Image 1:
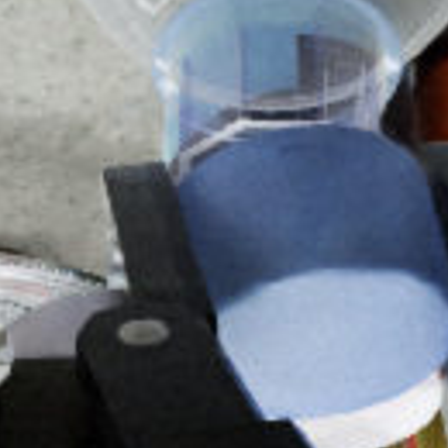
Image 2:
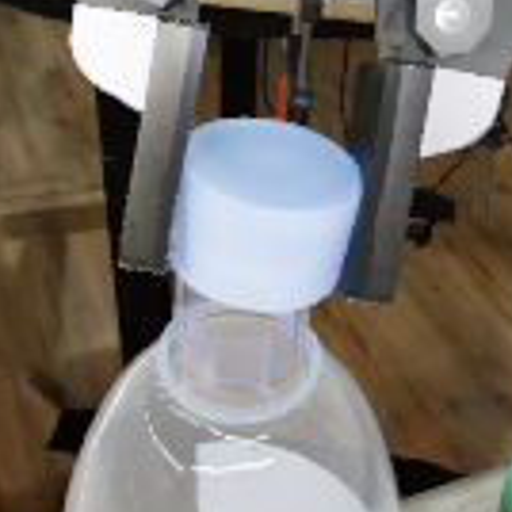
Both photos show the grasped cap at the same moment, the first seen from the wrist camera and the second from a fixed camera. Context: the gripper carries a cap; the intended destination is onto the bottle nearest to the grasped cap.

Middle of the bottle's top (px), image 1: (276, 181)
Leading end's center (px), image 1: (294, 214)
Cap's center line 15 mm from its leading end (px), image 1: (318, 321)
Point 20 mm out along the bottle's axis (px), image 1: (279, 330)
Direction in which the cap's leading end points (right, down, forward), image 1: [-0.06, -0.76, 0.65]
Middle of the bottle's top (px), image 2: (241, 286)
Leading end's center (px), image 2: (253, 254)
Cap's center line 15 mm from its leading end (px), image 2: (269, 179)
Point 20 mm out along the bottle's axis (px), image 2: (244, 194)
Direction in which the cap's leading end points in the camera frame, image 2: [-0.17, 0.79, 0.58]
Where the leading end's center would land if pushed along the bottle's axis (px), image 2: (252, 279)
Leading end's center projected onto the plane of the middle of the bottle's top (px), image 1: (293, 172)

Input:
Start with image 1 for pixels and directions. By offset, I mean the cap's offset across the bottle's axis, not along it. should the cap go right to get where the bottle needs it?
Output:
no

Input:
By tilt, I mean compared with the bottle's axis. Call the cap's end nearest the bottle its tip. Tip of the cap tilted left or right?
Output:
Left

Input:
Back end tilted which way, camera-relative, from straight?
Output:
Toward the camera.

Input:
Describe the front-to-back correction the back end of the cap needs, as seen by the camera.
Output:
Leaning away from the camera

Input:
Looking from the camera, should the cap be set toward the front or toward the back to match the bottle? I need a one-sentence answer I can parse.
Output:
It should be set toward the back.
